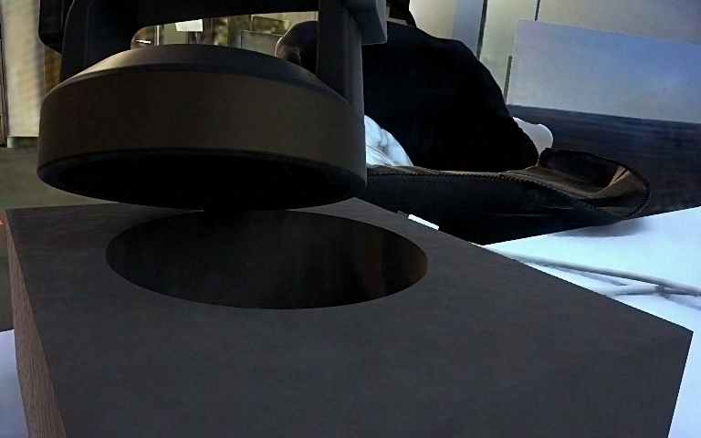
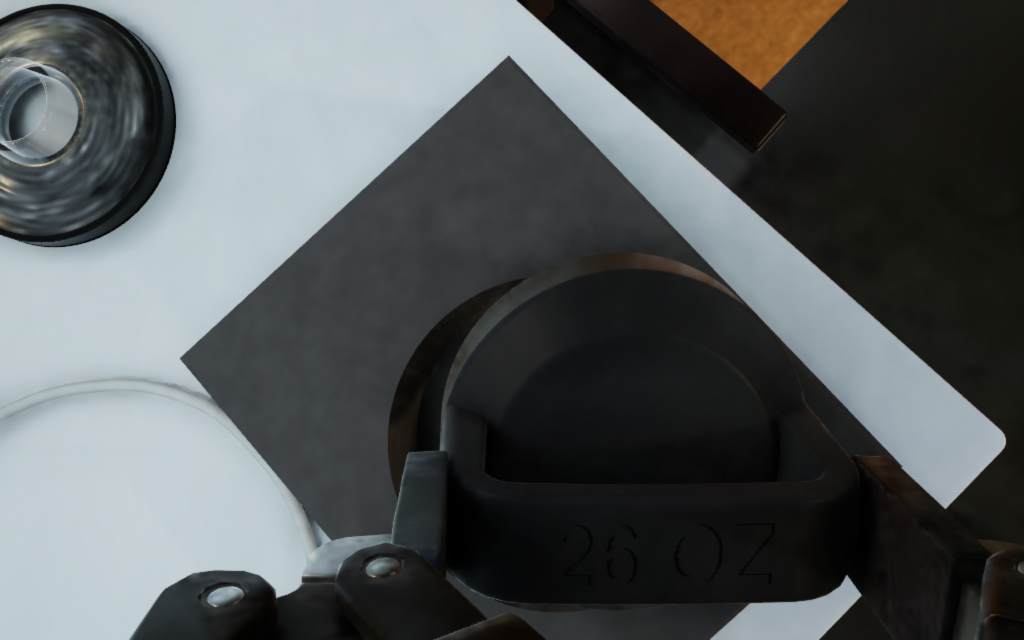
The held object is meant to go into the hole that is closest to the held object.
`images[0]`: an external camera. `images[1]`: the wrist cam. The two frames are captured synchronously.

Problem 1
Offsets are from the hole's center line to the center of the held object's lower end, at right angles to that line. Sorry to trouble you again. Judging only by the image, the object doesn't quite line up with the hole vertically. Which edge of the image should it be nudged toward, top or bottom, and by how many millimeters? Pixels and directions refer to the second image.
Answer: Bottom, 5.3 mm
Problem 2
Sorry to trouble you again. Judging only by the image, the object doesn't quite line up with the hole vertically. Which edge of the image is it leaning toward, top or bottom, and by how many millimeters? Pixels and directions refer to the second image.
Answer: Top, 5.3 mm
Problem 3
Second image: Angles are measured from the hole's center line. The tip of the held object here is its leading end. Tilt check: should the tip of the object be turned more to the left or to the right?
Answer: right
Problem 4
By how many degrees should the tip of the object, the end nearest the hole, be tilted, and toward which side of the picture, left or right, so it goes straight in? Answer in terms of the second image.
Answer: 7.8° to the right
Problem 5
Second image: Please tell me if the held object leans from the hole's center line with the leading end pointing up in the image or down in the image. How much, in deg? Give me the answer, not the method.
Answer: 20.9° up
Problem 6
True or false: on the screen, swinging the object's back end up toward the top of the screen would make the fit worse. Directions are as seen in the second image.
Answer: False
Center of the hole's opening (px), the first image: (273, 246)
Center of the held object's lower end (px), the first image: (211, 189)
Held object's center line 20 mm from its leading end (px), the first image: (213, 110)
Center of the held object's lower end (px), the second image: (614, 420)
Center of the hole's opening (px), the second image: (551, 441)
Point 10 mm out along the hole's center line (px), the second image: (549, 443)
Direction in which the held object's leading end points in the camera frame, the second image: [-0.04, -0.28, 0.96]
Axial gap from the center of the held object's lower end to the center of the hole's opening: 14.4 mm
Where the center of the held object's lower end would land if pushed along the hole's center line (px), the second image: (613, 419)
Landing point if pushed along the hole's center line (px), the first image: (210, 245)
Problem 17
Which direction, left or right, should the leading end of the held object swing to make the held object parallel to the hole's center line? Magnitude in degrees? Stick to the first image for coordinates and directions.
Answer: 0.8° left
